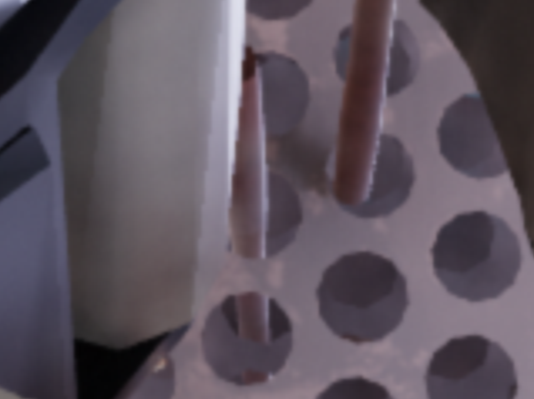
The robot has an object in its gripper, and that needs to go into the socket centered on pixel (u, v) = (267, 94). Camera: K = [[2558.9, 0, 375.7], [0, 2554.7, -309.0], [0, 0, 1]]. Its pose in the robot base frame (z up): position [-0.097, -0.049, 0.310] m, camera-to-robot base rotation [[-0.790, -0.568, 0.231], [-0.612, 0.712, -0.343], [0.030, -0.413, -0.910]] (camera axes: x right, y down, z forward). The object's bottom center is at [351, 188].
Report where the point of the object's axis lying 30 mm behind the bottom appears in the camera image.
[367, 55]
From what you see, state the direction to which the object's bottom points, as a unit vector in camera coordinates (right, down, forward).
[-0.05, 0.51, 0.86]
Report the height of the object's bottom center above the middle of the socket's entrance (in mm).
3.2 mm
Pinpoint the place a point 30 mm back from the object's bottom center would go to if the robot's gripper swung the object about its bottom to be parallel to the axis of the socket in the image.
[360, 97]
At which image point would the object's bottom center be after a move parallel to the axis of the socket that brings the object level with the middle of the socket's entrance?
[351, 197]
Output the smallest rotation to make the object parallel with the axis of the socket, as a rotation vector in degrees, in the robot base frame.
[-6, -3, 0]
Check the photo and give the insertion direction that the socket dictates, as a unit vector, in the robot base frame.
[0.00, 0.00, -1.00]
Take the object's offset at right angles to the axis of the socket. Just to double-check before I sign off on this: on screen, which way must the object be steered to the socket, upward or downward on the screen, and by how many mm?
Upward, 9.3 mm
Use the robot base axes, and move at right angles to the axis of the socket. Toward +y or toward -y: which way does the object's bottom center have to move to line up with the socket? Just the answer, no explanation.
-y
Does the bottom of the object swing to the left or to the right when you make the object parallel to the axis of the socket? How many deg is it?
Right, 1 deg
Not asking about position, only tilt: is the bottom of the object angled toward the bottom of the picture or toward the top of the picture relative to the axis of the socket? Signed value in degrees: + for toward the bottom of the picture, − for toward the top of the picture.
7
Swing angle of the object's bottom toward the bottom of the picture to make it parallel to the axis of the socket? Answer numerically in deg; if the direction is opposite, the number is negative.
-7
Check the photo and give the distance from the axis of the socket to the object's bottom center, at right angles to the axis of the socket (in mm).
12.1 mm
